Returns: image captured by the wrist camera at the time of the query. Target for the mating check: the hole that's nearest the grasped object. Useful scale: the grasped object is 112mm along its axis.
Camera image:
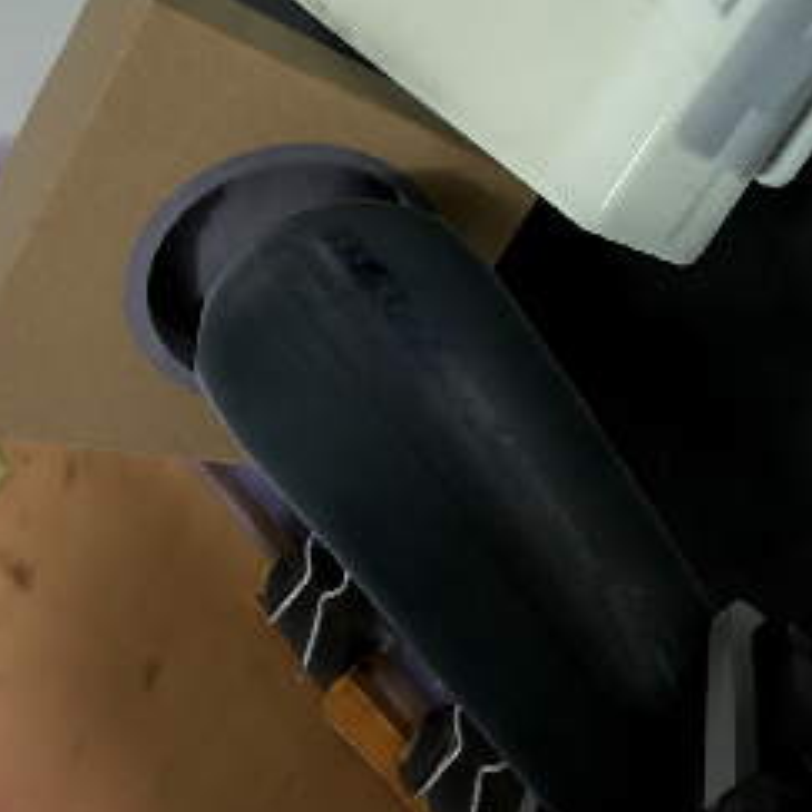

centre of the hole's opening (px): (300, 282)
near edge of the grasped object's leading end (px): (283, 213)
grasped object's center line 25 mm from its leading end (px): (386, 373)
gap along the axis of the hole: 11.4 mm
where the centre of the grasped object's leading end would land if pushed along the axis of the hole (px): (295, 246)
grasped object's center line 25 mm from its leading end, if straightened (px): (357, 351)
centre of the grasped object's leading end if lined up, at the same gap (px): (317, 313)
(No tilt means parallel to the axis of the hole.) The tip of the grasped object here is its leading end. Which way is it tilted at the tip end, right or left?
left
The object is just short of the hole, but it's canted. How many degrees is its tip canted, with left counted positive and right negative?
+5°
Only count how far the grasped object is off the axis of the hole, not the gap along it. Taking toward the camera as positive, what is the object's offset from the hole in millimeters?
8.1 mm
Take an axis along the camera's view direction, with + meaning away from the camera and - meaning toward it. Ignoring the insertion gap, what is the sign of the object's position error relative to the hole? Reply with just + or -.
-
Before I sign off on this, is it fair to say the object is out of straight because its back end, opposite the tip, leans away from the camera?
Yes
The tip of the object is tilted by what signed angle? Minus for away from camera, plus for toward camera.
+22°
